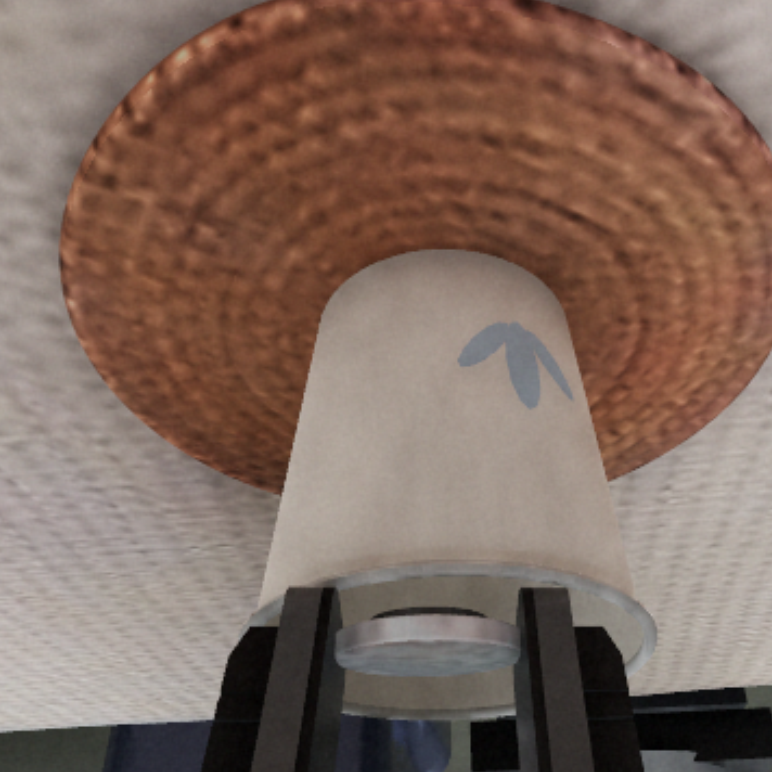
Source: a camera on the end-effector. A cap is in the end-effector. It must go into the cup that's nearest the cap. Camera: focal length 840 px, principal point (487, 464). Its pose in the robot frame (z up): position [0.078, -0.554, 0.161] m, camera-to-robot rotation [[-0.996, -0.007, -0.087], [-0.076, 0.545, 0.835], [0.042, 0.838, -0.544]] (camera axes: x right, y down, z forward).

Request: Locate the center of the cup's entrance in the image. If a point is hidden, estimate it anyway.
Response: (450, 661)
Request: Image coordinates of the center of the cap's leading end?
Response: (429, 620)
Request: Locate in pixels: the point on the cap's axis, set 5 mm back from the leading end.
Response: (429, 653)
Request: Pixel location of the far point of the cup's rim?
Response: (449, 718)
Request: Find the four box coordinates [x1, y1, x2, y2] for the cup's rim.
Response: [250, 578, 645, 718]
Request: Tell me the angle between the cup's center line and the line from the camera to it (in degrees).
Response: 70°
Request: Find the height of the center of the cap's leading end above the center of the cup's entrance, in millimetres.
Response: 2.4 mm
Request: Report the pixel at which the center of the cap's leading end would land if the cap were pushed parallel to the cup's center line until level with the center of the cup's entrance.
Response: (428, 605)
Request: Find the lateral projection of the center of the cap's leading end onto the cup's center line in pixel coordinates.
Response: (450, 674)
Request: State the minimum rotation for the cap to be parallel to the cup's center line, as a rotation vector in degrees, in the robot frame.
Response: [9, 0, 0]
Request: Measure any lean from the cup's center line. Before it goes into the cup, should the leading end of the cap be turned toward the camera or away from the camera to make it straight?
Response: away
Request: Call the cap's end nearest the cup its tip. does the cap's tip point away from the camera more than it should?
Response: no
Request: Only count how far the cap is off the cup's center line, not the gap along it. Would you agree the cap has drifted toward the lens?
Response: Yes
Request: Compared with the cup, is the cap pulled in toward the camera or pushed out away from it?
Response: Pulled in
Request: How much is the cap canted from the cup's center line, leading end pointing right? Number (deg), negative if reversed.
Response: 0
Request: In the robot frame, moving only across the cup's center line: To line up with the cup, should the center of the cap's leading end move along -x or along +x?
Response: -x
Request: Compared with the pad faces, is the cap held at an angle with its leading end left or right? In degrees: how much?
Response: left, 1°
